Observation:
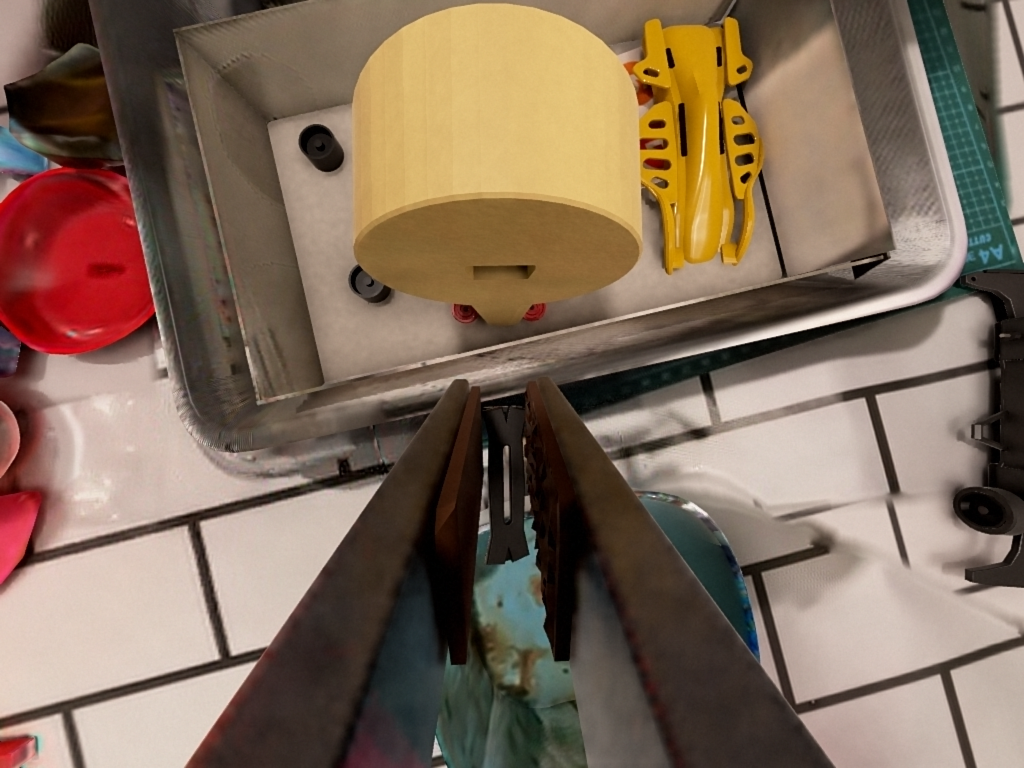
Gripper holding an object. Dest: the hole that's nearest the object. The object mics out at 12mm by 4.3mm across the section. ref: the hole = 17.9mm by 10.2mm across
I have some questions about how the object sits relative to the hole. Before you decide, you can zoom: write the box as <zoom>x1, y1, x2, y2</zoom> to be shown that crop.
<zoom>320, 210, 700, 590</zoom>
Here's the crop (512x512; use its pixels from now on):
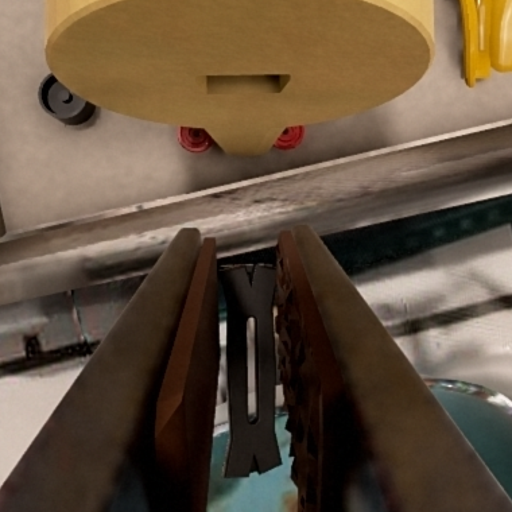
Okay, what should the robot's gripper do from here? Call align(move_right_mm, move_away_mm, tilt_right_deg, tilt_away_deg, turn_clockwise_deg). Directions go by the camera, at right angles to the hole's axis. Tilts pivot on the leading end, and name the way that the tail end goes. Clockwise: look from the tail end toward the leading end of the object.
align(-0.1, -0.4, 0, -1, -22)
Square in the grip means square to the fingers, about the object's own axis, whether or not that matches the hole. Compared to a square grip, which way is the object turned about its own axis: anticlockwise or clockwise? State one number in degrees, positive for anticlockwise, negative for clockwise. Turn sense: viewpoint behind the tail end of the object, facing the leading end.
-21
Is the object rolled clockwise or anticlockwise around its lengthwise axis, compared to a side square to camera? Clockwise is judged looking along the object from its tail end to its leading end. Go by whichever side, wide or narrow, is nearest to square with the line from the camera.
clockwise
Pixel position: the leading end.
x=246, y=263
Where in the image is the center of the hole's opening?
x=242, y=84
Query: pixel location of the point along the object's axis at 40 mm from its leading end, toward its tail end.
x=250, y=471
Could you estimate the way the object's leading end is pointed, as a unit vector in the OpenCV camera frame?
[-0.02, -1.00, 0.00]
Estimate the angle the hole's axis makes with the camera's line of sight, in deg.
70°
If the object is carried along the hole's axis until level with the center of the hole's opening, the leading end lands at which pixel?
x=243, y=85
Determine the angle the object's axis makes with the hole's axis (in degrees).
1°
